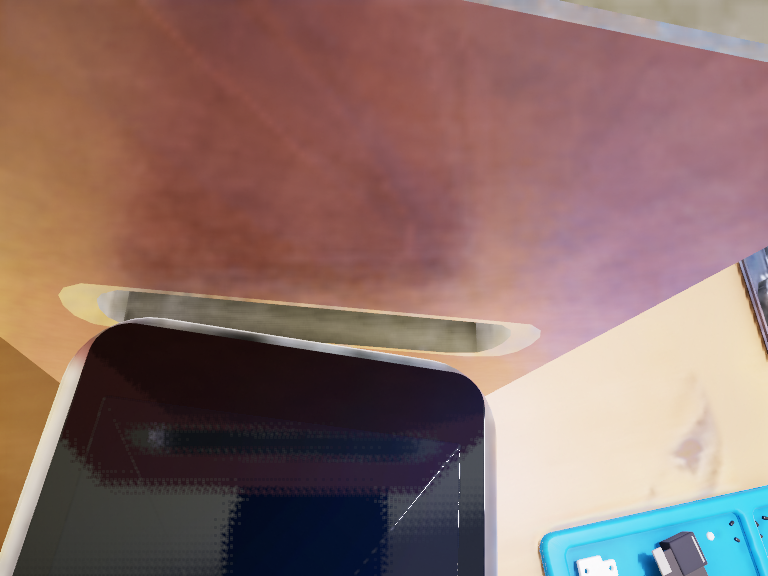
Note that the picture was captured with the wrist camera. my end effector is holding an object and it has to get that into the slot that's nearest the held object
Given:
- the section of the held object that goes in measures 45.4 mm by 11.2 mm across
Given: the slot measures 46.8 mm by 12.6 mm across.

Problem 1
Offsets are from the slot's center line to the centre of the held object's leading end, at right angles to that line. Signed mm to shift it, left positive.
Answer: -1.5 mm

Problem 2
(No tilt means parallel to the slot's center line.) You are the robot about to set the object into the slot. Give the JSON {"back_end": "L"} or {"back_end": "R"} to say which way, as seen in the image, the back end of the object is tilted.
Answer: {"back_end": "L"}

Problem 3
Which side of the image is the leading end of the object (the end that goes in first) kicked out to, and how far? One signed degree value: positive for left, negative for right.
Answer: -4°

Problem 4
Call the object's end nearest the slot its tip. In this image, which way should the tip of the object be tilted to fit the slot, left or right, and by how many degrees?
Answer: Left, 4 degrees

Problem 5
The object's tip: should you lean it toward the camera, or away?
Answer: toward
